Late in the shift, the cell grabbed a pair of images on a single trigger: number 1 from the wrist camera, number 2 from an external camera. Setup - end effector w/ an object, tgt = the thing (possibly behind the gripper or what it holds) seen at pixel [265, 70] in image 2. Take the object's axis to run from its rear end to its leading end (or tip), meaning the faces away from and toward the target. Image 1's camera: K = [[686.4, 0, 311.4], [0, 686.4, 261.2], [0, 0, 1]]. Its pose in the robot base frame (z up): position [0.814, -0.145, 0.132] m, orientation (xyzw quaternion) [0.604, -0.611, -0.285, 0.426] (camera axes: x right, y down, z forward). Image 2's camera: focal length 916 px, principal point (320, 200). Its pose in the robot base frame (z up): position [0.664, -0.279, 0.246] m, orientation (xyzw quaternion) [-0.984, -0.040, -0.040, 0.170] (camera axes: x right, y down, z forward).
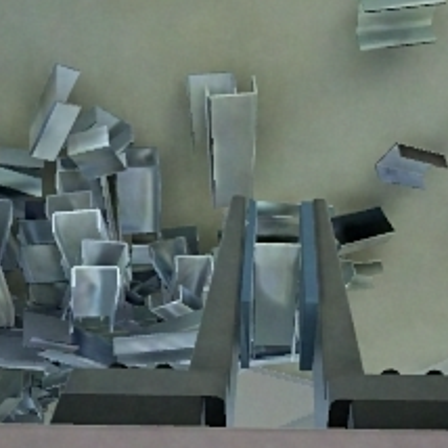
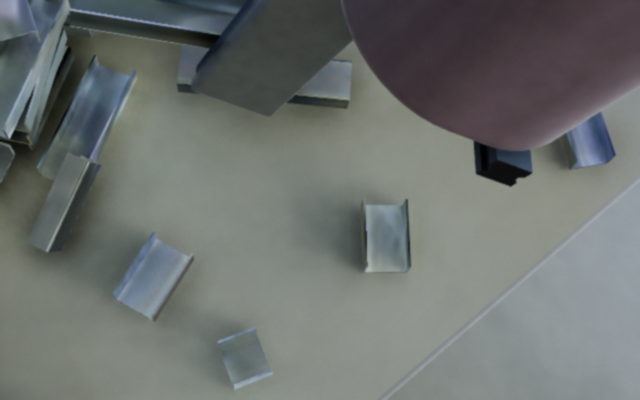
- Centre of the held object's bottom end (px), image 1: (275, 298)
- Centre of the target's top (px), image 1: (232, 157)
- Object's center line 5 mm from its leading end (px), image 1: (275, 313)
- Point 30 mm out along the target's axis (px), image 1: (247, 249)
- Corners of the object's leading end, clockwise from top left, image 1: (253, 242), (303, 244), (293, 344), (253, 343)
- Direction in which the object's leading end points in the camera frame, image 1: [-0.01, -0.80, 0.60]
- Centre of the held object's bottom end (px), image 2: (180, 24)
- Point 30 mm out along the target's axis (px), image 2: (269, 15)
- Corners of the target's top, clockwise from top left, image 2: (181, 41), (352, 59), (350, 99), (176, 82)
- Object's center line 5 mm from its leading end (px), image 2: (182, 11)
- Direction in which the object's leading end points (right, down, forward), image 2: [-0.22, 0.48, 0.85]
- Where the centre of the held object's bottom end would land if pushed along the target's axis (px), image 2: (186, 87)
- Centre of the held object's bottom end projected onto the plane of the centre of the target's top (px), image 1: (258, 199)
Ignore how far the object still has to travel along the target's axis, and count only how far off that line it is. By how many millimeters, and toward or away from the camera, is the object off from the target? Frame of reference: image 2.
5 mm toward the camera.
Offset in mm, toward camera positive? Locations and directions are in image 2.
5 mm
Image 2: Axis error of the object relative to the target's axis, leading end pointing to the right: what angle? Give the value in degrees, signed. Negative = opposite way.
-8
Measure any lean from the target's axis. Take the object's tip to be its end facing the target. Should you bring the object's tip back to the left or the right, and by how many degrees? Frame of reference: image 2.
The right, 8°
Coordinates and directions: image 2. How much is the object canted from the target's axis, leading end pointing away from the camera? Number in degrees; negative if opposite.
-9
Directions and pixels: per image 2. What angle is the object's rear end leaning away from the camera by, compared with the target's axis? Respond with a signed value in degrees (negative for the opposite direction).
9
